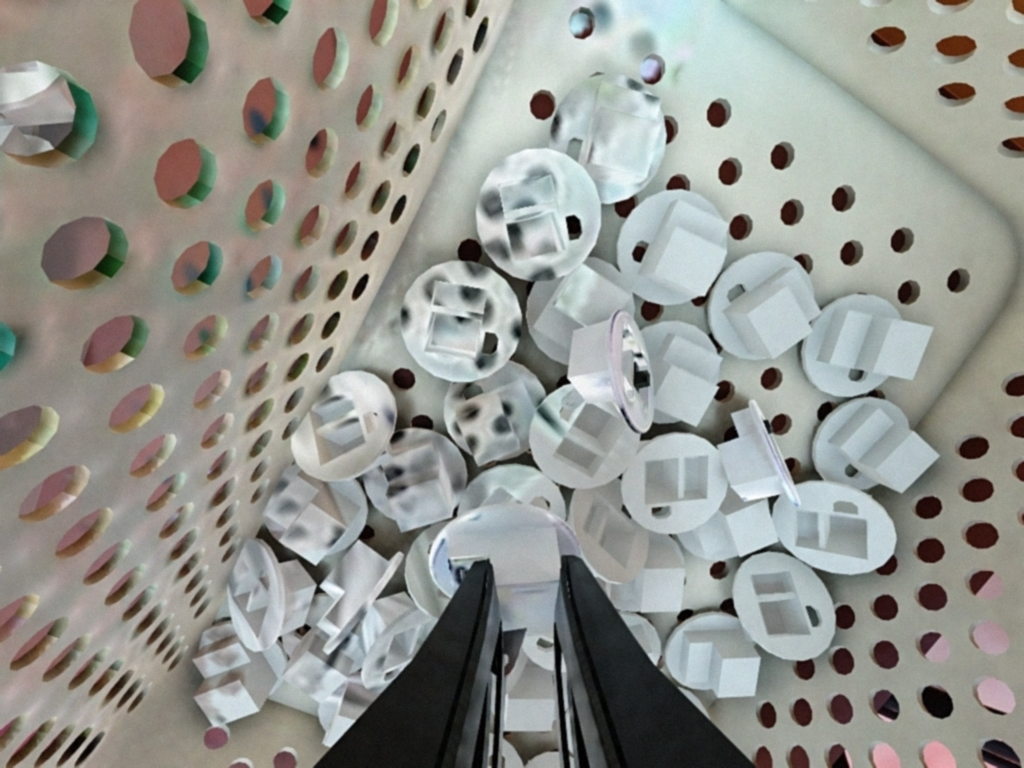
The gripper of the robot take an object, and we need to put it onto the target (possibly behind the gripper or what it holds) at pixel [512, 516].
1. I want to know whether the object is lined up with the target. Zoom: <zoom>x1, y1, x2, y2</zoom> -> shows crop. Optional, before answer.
<zoom>310, 320, 670, 680</zoom>
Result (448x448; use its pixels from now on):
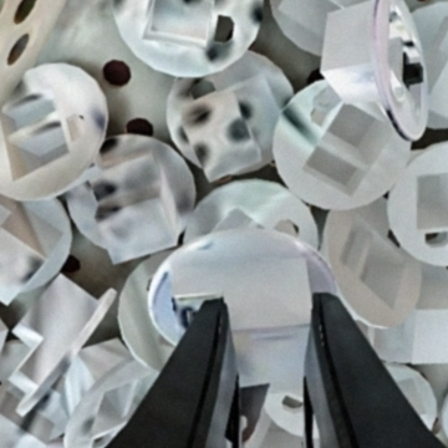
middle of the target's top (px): (251, 244)
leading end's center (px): (242, 291)
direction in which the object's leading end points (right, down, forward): [-0.07, -0.48, 0.88]
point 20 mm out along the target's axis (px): (257, 292)
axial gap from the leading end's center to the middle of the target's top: 34.9 mm
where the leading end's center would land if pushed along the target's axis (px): (236, 206)

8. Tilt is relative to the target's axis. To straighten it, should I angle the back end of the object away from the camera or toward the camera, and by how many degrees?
Toward the camera, 15 degrees

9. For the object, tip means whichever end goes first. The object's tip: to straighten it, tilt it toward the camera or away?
Away, by 15°.

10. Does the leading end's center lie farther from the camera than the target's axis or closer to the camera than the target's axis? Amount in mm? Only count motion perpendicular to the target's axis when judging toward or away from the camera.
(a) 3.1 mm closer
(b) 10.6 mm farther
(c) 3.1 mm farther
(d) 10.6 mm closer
d

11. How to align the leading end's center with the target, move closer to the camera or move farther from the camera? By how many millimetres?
farther, 10.6 mm
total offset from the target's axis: 11.0 mm
